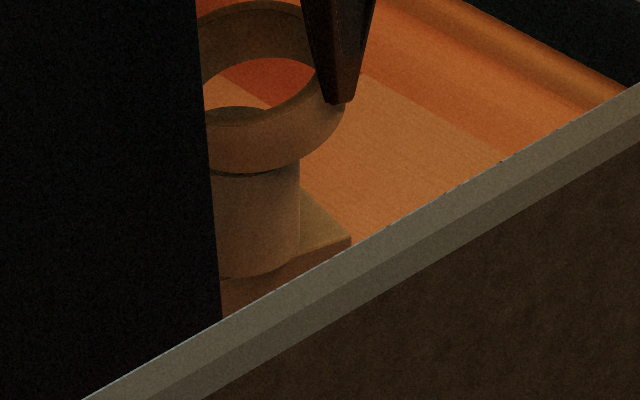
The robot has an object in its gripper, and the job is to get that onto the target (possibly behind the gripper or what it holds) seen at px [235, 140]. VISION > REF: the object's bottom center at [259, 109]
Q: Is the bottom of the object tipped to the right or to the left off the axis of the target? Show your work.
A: Bottom at [259, 109]
10 mm back along its center line: [250, 77]
If it were straight, that would be at [258, 71]
The difference has a component of 8.3 px to the left
At about 4.5 px/mm, that's 8.3 / 4.5 = 1.8 mm
Its upper end leans asin(1.8 / 10) = 10° that way, so its bottom points to the right
Answer: right

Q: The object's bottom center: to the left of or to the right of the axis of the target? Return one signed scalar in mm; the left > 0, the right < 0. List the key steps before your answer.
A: Bottom at [259, 109], target at [235, 140]
Gap along the axis ≈ 5.4 mm
Pushed straight on, it lands at [259, 129]
Its miss has a component of 23.9 px to the right
Scale that way ≈ 4.43 px/mm
Offset = 23.9 / 4.43 = 5.4 mm
Answer: -5.4

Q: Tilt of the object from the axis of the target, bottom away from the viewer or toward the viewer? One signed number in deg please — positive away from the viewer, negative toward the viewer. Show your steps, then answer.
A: If it were straight, the object would be seen about 57° from end-on
It's seen about 47° from end-on
Its upper end leans 57 - 47 = 10° toward the viewer, so its bottom points away from the viewer
Answer: 10

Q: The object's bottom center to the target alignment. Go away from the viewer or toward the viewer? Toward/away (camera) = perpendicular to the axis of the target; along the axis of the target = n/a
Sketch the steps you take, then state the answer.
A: Bottom at [259, 109], target at [235, 140]
Gap along the axis ≈ 5.4 mm
Pushed straight on, it lands at [259, 129]
Its miss has a component of 10.4 px away from the viewer
Scale that way ≈ 2.48 px/mm
Offset = 10.4 / 2.48 = 4.2 mm
Answer: toward
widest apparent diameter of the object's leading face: 178 px
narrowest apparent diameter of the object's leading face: 122 px
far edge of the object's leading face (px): [254, 49]
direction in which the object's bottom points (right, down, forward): [0.17, 0.67, 0.72]
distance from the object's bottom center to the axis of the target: 6.8 mm
